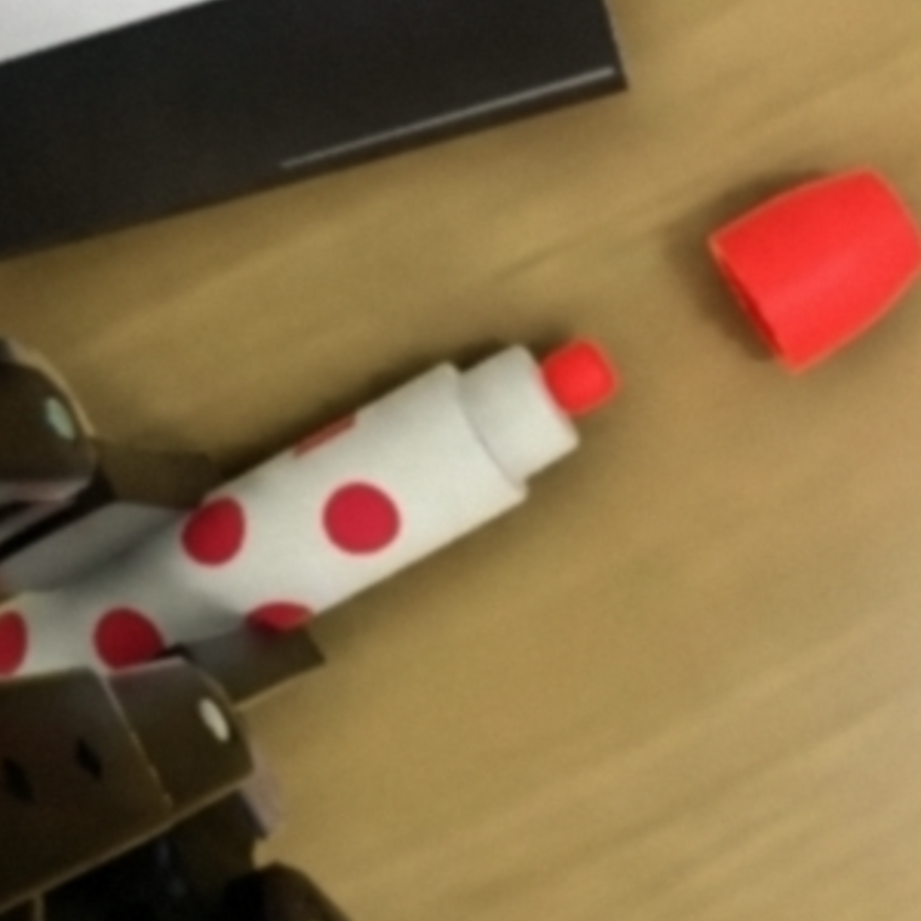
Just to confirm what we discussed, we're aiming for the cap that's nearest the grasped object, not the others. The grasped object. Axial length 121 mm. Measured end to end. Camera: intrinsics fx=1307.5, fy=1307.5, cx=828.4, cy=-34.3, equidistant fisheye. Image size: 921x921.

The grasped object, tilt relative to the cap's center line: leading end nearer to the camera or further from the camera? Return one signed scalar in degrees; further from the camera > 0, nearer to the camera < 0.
0
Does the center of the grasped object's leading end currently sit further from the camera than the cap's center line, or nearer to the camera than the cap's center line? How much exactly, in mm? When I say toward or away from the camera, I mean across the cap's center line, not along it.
Can't tell exactly from this view: somewhere between 5.0 mm nearer and 11.0 mm further. I'd look again from closer, or from another side.
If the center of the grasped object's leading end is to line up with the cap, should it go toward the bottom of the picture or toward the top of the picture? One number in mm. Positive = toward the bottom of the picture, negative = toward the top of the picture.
2.9
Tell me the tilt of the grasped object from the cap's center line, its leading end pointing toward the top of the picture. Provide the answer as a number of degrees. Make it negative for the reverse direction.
0
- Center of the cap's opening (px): (751, 305)
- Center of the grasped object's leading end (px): (606, 361)
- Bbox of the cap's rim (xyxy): [718, 253, 784, 357]
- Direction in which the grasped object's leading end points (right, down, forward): [0.84, -0.48, 0.27]
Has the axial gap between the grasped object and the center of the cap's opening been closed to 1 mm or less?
No
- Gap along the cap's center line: 16.5 mm
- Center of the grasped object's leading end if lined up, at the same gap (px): (620, 384)
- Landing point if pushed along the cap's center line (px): (736, 283)
